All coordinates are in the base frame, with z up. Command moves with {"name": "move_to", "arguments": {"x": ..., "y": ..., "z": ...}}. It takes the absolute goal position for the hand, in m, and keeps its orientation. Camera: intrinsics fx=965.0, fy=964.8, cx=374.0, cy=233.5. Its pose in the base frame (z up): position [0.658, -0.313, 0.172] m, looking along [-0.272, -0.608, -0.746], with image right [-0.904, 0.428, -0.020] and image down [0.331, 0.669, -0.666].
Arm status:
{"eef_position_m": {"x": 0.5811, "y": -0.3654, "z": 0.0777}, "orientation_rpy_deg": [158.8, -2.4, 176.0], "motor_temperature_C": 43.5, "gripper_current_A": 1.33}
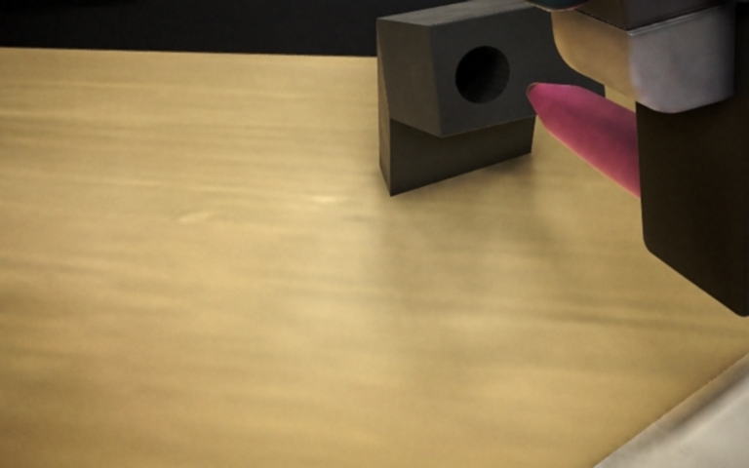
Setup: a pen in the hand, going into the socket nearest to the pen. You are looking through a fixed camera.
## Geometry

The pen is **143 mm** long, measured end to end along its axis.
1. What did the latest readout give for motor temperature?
43.5 C
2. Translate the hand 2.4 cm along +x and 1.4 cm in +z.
{"name": "move_to", "arguments": {"x": 0.6051, "y": -0.3654, "z": 0.0917}}
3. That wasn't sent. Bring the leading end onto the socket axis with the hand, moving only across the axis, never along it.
{"name": "move_to", "arguments": {"x": 0.5807, "y": -0.3656, "z": 0.0780}}
